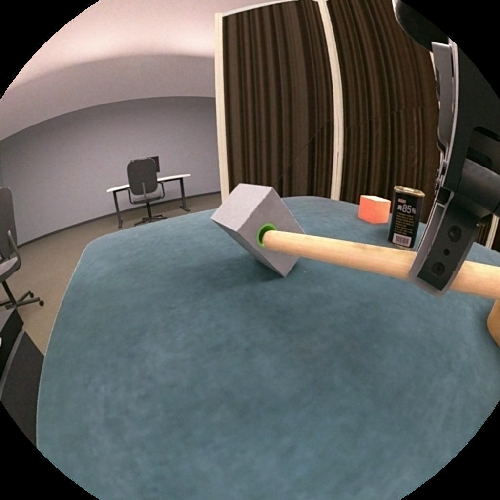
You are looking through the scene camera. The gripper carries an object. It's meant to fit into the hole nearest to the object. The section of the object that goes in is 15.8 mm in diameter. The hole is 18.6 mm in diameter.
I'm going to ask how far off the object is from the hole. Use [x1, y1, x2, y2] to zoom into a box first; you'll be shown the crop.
[210, 190, 320, 300]
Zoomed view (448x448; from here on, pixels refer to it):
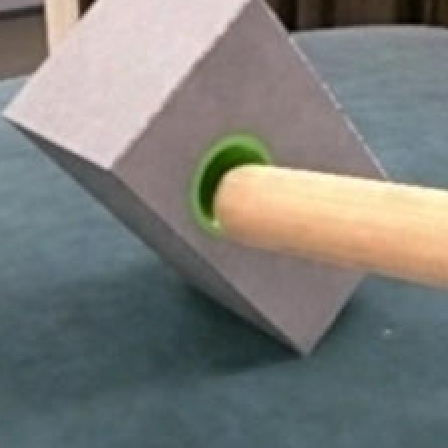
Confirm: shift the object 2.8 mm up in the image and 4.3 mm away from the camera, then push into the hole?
Not yet. Swing the object's back end 11° down in the image, pivoting on its leading end. Then make that move, and slide it straight in.
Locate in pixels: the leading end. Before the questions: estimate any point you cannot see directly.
[234, 202]
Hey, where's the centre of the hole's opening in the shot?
[234, 186]
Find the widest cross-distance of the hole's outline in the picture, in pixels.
87
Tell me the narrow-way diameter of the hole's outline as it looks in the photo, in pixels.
65
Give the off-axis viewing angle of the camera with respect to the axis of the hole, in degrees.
42
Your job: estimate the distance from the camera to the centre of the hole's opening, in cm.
17.3 cm
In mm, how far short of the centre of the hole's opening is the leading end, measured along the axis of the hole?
6.8 mm
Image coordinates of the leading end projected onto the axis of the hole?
[254, 196]
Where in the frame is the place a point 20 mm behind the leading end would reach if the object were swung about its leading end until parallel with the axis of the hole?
[301, 233]
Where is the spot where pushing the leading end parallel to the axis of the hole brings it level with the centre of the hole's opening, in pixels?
[214, 192]
